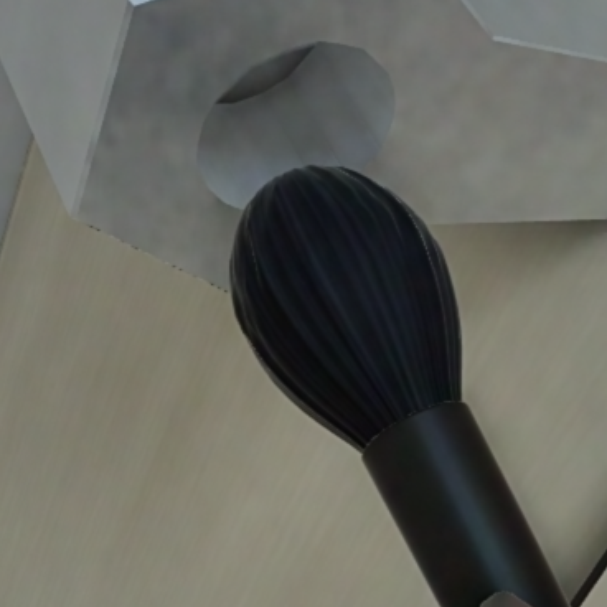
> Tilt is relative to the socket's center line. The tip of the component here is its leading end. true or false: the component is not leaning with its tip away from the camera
true

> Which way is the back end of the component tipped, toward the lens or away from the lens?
Away from the lens

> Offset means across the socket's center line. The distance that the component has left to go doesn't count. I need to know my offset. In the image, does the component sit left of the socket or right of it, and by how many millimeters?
Left of it, 5.0 mm

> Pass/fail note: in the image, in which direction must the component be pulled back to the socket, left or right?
Right

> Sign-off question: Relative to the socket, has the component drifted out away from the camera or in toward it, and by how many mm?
Out away from the camera, 2.1 mm

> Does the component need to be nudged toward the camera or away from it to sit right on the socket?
Toward it
